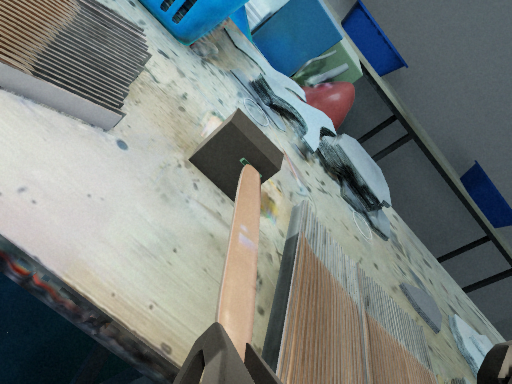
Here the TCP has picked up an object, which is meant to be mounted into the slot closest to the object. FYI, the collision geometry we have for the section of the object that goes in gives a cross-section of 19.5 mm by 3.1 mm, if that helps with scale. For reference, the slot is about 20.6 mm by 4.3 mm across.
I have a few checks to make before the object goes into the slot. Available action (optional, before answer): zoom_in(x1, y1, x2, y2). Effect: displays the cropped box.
zoom_in(200, 130, 300, 230)
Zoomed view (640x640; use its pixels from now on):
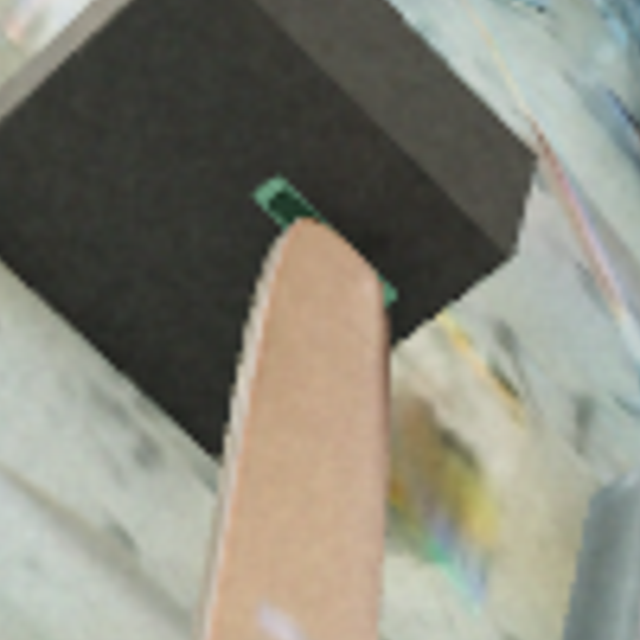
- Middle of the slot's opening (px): (326, 245)
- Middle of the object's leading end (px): (334, 246)
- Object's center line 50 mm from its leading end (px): (315, 423)
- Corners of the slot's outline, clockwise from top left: (264, 203), (285, 186), (387, 287), (366, 303)
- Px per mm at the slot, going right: 7.1
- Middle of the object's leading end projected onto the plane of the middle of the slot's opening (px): (342, 224)
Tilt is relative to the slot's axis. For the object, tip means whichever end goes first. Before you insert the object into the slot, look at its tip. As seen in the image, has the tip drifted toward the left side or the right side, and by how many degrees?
The left side, 6 degrees
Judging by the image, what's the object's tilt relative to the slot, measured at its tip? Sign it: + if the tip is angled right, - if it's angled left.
-6°
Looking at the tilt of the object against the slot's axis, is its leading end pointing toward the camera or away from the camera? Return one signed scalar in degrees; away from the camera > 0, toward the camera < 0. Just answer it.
6
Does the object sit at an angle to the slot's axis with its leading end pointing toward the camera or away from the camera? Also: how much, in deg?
Away, 6°
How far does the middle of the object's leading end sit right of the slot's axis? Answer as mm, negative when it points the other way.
1.0
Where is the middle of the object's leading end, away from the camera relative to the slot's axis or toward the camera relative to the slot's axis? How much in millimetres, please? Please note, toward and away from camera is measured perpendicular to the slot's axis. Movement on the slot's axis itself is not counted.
Toward, 4.2 mm
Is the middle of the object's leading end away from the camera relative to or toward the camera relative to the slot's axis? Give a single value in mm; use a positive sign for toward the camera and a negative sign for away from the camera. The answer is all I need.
4.2
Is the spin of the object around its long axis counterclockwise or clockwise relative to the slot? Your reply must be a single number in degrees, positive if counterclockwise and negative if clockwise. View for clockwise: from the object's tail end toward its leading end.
5
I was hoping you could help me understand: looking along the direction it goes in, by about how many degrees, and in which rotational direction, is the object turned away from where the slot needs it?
5° counterclockwise
